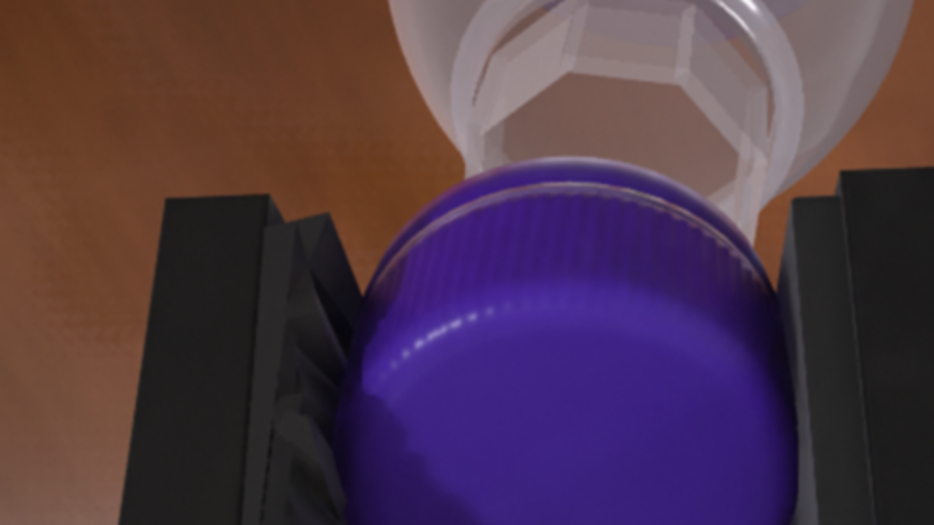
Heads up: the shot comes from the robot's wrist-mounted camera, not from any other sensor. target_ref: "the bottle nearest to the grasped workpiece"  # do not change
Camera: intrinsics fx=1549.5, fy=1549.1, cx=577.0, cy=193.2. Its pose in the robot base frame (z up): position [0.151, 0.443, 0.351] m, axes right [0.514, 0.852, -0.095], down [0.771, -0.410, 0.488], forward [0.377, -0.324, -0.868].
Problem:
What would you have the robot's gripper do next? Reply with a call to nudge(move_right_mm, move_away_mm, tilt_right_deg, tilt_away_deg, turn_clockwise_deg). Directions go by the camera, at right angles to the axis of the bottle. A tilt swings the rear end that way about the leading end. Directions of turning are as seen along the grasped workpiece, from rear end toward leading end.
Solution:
nudge(1.3, -4.0, -5, 0, 0)
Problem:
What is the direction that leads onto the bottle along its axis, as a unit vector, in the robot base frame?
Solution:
[0.00, 0.00, -1.00]
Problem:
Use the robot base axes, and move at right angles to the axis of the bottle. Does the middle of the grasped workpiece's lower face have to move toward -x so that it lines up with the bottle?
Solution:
Yes
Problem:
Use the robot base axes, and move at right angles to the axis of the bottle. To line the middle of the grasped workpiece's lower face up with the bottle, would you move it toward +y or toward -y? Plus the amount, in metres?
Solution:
0.0035 m +y
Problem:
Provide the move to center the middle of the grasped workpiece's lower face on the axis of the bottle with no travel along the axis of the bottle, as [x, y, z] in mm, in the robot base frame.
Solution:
[-2.3, 3.5, 0.0]
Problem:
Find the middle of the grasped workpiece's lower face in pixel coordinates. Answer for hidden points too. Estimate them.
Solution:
(570, 337)
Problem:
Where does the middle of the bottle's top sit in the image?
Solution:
(611, 195)
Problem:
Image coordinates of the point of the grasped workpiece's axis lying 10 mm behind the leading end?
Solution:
(569, 425)
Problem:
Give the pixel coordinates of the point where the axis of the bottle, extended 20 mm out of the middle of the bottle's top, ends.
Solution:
(589, 342)
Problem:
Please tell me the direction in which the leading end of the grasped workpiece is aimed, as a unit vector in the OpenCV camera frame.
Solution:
[0.00, -0.50, 0.87]
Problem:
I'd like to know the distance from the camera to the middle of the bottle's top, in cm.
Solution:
12.1 cm
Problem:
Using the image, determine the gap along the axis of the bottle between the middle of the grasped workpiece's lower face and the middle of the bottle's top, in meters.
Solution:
0.0141
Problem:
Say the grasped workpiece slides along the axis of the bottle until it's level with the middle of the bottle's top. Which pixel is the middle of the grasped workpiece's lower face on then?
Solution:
(588, 235)
